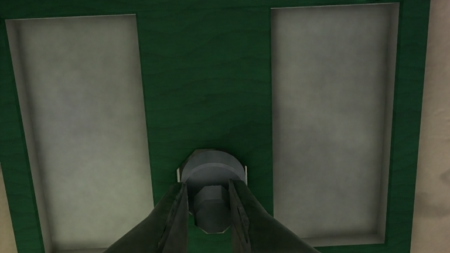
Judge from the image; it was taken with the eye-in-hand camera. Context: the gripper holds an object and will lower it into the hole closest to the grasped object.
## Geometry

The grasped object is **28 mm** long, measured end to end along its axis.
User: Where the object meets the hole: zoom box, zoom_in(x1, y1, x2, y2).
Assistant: zoom_in(140, 100, 290, 250)
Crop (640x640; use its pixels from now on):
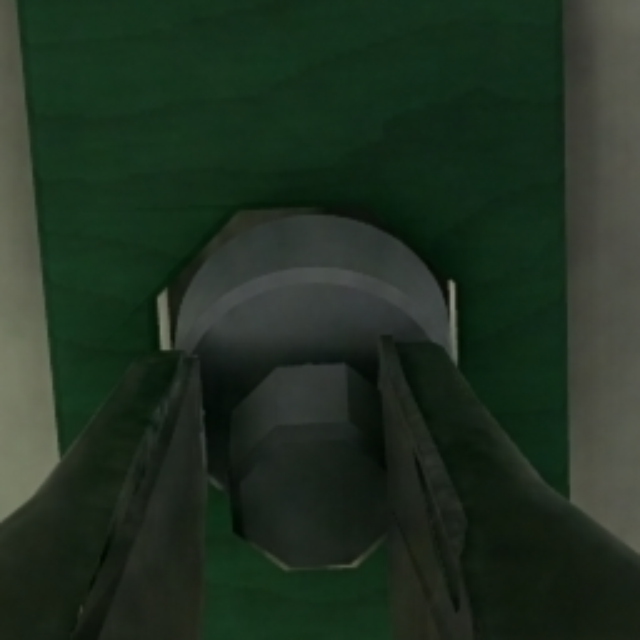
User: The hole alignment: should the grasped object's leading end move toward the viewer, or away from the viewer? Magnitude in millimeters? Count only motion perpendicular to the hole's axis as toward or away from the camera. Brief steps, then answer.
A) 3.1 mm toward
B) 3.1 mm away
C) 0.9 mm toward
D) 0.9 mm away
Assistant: Leading end at (313, 333), hole at (309, 352)
Gap along the axis ≈ 2.9 mm
Pushed straight in, it lands at (313, 322)
Its miss has a component of 30.2 px toward the viewer
Scale that way ≈ 9.6 px/mm
Offset = 30.2 / 9.6 = 3.1 mm
=> B
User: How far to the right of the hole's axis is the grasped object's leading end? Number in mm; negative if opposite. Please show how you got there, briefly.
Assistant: Leading end at (313, 333), hole at (309, 352)
Gap along the axis ≈ 2.9 mm
Pushed straight in, it lands at (313, 322)
Its miss has a component of 4.0 px to the right
Scale that way ≈ 10.24 px/mm
Offset = 4.0 / 10.24 = 0.4 mm
=> 0.4
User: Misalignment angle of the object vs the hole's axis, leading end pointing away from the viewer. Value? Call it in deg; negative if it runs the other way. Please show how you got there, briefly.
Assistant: If it were straight, the object would be seen about 22° from end-on
It's seen about 29° from end-on
Its back end leans 29 - 22 = 7° away from the viewer, so its leading end points toward the viewer
=> -7
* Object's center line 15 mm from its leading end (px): (315, 417)
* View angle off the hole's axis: 22°
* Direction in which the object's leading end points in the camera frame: [-0.04, -0.37, 0.93]
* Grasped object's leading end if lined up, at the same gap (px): (308, 363)
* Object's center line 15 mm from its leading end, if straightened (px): (312, 397)
